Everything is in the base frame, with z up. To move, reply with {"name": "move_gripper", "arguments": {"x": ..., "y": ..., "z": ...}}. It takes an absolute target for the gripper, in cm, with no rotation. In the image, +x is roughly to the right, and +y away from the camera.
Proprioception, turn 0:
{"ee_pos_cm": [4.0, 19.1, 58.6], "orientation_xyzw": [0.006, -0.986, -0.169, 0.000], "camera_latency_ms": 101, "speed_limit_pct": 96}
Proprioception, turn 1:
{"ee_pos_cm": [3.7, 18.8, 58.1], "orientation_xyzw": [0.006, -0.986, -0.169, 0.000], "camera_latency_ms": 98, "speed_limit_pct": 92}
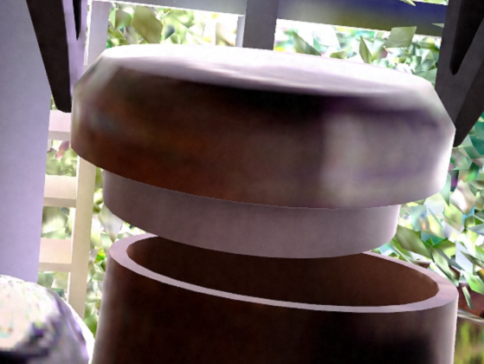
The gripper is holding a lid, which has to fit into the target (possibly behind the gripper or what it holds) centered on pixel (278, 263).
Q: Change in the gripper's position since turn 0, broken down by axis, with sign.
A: [-0.3, -0.3, -0.5]
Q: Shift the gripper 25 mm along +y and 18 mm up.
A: {"name": "move_gripper", "arguments": {"x": 3.7, "y": 21.3, "z": 59.9}}
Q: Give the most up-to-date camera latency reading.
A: 98 ms
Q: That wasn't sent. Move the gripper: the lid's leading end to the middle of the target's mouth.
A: {"name": "move_gripper", "arguments": {"x": 4.6, "y": 19.2, "z": 56.8}}
